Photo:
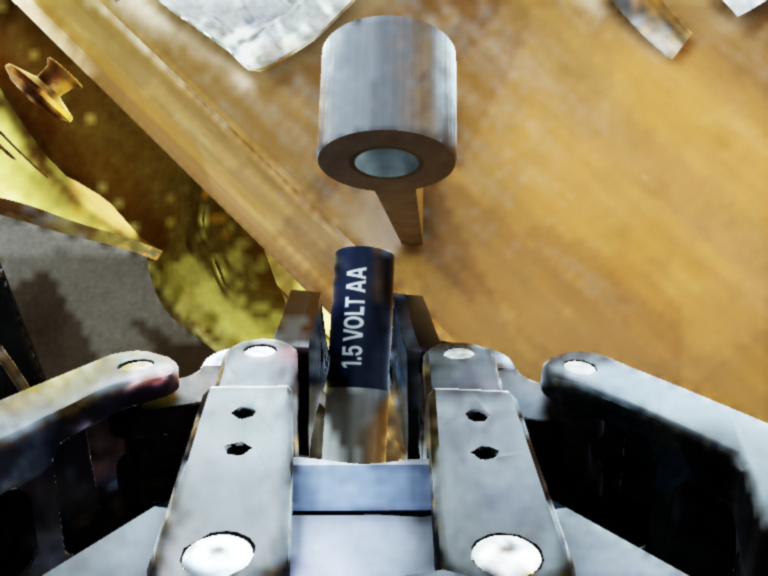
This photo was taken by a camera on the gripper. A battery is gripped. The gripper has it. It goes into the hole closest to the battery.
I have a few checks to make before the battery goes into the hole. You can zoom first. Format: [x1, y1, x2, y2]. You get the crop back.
[220, 50, 660, 490]
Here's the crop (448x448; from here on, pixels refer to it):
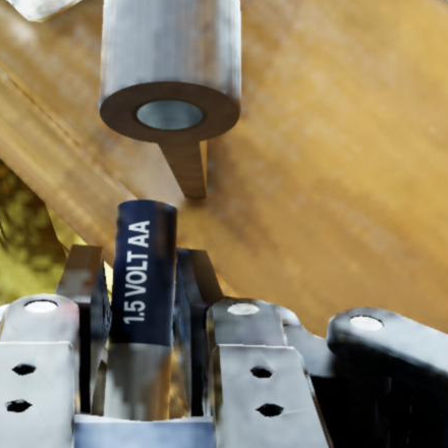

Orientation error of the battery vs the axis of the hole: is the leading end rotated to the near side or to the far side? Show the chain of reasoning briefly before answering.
If it were straight, the battery would be seen about 71° from end-on
It's seen about 74° from end-on
Its tail end leans 74 - 71 = 3° to the far side, so its leading end points to the near side
Final answer: near side

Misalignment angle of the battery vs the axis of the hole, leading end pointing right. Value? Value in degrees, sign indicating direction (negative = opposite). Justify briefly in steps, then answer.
Leading end at x=147, y=207
30 mm back along its center line: x=140, y=336
If it were straight, that would be at x=143, y=335
The difference has a component of 3.3 px left
At about 4.52 px/mm, that's 3.3 / 4.52 = 0.7 mm
Its tail end leans asin(0.7 / 30) = 1° that way, so its leading end points right
Final answer: 1

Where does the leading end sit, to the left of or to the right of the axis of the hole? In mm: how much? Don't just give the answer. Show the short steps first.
Leading end at x=147, y=207, hole at x=169, y=115
Gap along the axis ≈ 22.0 mm
Pushed straight in, it lands at x=150, y=120
Its miss has a component of 19.2 px left
Scale that way ≈ 4.2 px/mm
Offset = 19.2 / 4.2 = 4.6 mm
Final answer: left, 4.6 mm

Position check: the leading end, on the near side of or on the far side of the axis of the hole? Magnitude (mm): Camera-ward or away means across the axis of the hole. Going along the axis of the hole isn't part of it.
far side, 2.8 mm

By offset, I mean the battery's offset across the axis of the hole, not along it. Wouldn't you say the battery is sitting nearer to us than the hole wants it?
No
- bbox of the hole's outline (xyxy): [137, 100, 202, 129]
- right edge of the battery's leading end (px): x=178, y=208
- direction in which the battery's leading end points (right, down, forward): [0.05, -0.97, 0.23]
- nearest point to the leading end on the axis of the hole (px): x=167, y=203
